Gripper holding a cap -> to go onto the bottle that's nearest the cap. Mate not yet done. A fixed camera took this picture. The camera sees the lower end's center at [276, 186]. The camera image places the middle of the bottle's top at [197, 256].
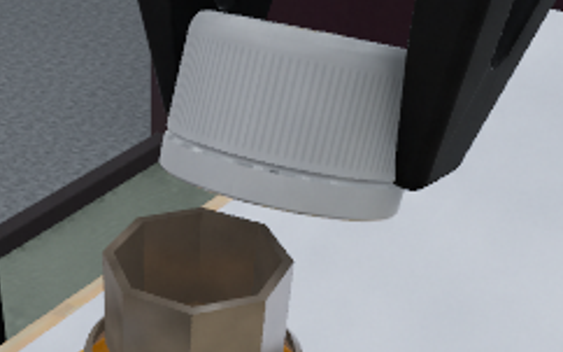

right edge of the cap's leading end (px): [395, 211]
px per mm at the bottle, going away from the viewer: 4.1
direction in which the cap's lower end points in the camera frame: [-0.18, 0.91, 0.37]
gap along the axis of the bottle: 9.8 mm
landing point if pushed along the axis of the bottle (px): [270, 250]
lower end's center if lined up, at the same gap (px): [200, 192]

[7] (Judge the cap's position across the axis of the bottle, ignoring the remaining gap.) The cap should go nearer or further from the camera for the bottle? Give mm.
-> Nearer, 2.5 mm.

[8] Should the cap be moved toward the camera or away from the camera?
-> toward the camera

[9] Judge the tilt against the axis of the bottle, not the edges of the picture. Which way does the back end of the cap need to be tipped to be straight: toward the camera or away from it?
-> The back end needs to be tipped toward the camera.

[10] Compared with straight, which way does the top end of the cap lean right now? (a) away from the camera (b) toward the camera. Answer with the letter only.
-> a

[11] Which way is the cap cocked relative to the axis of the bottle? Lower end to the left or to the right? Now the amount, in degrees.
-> left, 8°
